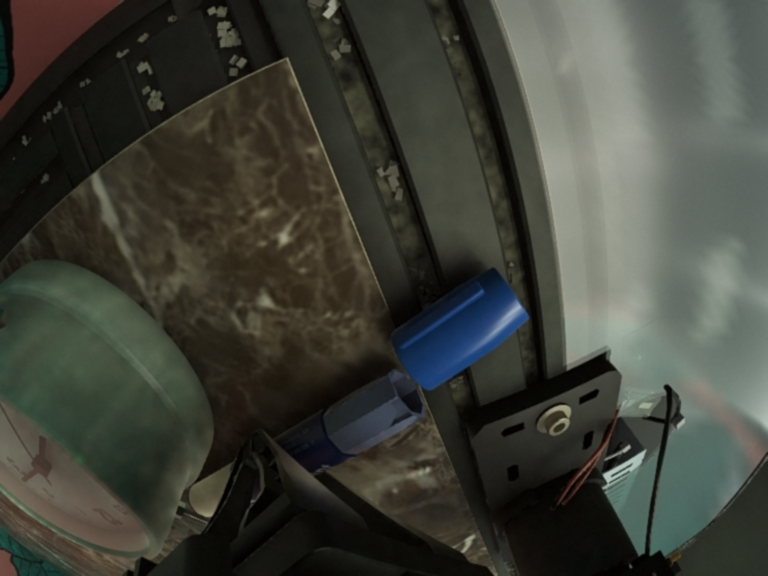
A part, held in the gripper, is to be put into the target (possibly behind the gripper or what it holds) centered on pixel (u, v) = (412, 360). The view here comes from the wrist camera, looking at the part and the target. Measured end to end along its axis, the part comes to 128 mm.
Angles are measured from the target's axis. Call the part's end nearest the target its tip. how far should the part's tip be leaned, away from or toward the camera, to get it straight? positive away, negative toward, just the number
+2°

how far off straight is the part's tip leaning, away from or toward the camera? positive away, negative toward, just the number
-2°

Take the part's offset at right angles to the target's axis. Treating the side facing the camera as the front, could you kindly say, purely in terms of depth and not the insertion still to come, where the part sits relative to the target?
Behind it

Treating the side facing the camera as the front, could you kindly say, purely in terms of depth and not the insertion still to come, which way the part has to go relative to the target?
Toward the front

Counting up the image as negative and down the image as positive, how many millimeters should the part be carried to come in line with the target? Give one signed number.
-7.3 mm

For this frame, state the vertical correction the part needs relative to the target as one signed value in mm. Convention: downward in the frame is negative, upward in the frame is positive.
+7.3 mm
